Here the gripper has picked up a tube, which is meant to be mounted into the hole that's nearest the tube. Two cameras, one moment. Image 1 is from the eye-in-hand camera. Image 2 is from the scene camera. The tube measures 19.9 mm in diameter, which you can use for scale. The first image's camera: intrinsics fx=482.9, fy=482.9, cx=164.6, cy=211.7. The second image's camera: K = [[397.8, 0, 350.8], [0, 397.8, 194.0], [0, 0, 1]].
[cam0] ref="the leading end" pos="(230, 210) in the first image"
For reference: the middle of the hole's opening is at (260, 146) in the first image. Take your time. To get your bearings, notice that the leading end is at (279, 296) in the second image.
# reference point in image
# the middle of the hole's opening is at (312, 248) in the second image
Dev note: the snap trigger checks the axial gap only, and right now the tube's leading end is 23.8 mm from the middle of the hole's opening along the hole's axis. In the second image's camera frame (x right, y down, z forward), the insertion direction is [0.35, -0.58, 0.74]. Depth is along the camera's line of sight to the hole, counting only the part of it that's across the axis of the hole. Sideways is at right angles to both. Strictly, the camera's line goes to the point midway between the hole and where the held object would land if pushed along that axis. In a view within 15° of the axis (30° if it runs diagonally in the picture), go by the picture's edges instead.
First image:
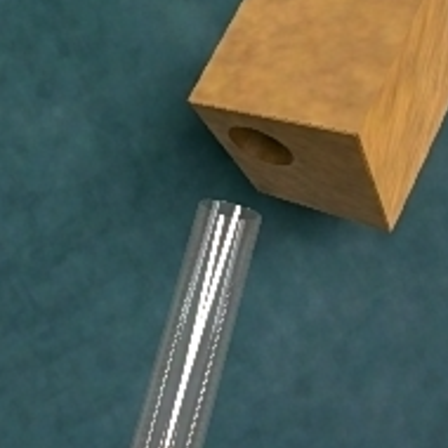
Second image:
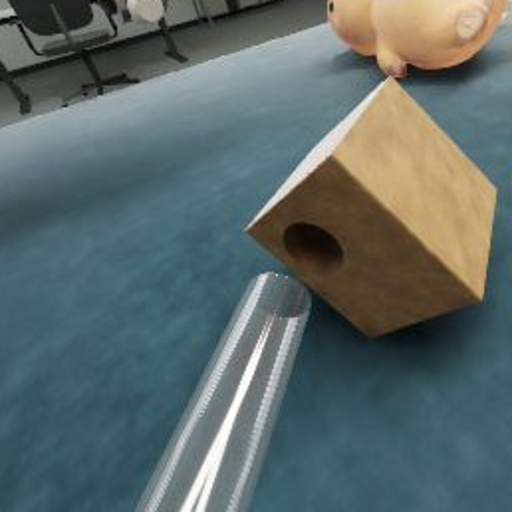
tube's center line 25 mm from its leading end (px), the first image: (209, 288)
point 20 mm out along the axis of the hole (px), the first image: (232, 200)
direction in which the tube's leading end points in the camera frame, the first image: [0.28, -0.94, 0.18]
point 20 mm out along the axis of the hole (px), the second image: (286, 292)
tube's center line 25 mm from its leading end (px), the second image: (248, 372)
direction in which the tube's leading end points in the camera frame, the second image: [0.16, -0.55, 0.82]
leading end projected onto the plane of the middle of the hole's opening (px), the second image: (312, 243)
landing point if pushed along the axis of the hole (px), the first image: (263, 145)
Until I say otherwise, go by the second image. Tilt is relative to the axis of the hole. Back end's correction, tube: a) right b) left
b
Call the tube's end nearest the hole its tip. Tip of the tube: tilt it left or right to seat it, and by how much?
Right by 8.2°
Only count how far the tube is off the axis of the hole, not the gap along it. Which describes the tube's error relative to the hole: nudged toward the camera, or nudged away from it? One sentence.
It's nudged toward the camera.
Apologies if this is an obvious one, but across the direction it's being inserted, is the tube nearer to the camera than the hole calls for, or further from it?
nearer
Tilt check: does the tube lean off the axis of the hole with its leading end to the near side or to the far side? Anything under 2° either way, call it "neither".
far side
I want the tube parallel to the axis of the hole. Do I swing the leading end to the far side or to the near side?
near side
